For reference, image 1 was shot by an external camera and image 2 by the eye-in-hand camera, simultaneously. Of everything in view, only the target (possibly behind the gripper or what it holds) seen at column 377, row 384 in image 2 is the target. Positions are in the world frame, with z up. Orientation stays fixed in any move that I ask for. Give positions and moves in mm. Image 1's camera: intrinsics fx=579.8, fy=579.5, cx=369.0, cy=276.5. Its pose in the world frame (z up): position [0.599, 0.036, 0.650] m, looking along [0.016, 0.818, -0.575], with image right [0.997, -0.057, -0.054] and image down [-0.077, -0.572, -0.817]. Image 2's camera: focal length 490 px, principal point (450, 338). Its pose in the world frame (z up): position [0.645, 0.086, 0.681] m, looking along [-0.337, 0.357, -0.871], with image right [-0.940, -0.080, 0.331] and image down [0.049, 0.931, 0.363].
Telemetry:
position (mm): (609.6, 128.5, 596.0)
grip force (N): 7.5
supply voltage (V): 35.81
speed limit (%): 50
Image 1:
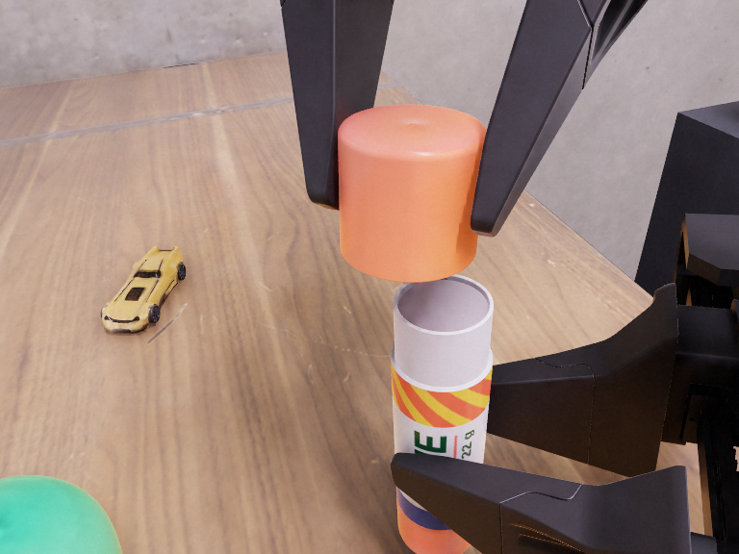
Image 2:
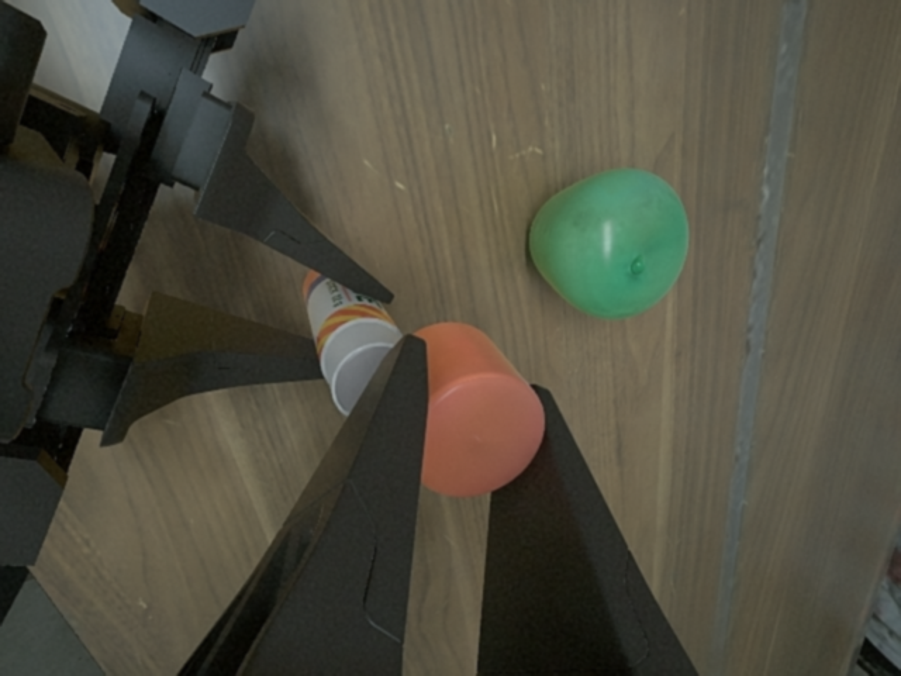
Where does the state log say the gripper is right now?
(609.6, 128.5, 596.0)
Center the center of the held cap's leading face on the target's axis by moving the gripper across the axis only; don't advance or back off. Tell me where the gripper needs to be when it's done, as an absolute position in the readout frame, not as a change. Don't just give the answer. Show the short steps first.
Now at (609.6, 128.5, 596.0)
Move by (9.8, 13.5, 0.0)
x: 609.6 + 9.8 = 619.4
y: 128.5 + 13.5 = 142.0
z: 596.0 + 0.0 = 596.0
So: (619.4, 142.0, 596.0)
